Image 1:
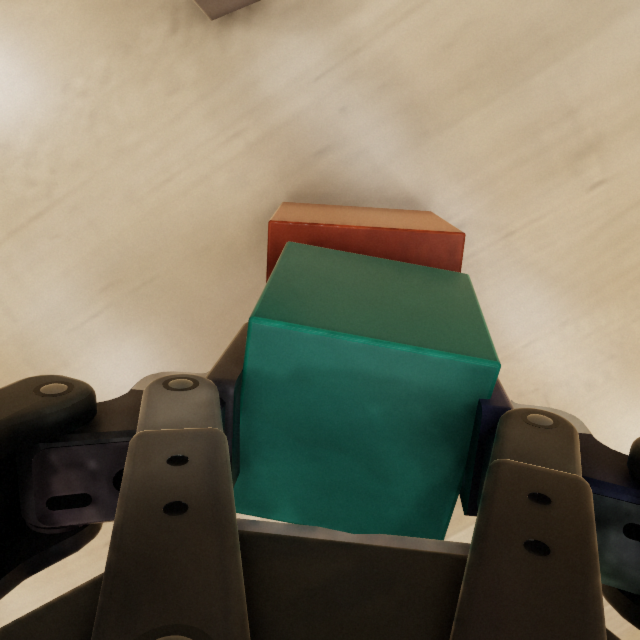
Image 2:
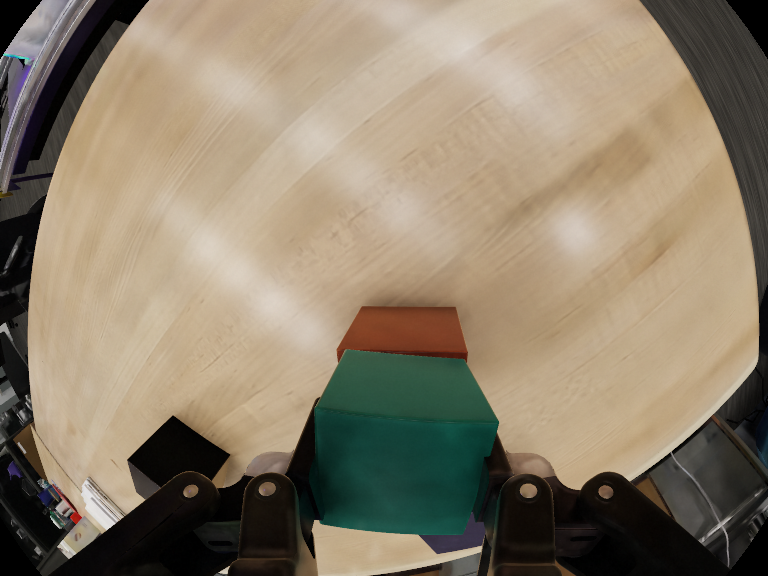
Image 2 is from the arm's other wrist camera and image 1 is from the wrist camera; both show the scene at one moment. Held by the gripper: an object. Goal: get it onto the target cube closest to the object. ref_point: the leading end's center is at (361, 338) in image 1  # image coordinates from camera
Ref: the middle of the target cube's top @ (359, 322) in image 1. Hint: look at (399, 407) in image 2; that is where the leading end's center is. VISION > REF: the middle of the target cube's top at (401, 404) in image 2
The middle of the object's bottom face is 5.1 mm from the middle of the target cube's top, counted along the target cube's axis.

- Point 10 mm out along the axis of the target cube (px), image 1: (362, 334)
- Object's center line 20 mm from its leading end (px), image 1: (358, 378)
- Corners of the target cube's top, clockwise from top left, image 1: (267, 219), (467, 232), (443, 416), (260, 405)
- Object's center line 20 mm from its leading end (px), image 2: (399, 435)
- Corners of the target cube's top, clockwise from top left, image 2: (335, 348), (468, 350), (458, 447), (348, 443)
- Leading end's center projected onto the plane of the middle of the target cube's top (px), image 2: (401, 399)
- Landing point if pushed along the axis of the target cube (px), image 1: (360, 332)
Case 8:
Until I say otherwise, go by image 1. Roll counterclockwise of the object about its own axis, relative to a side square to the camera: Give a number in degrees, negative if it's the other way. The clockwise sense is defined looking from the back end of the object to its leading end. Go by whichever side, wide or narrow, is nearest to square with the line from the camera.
-7.1
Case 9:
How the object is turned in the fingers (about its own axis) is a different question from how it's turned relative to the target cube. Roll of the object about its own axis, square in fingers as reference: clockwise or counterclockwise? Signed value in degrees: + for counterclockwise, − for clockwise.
-5.7
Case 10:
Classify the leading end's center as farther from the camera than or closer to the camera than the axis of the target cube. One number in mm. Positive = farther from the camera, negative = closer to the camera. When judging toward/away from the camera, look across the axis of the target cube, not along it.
2.7
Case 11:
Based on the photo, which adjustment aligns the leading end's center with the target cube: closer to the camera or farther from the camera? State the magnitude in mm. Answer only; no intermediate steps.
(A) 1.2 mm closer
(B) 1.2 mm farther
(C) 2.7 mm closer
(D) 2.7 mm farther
C
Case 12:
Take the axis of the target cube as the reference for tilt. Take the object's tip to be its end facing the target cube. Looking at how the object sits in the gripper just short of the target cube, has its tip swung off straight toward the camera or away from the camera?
Its tip has swung 7.5° toward the camera.
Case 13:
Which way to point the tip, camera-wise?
Away from the camera.
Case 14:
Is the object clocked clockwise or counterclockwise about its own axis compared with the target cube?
Clockwise
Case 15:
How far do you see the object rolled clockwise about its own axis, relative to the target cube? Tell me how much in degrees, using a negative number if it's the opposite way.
5.8
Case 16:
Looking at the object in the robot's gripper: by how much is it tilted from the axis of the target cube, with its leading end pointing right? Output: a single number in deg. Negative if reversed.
6.6
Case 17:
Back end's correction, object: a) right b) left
a
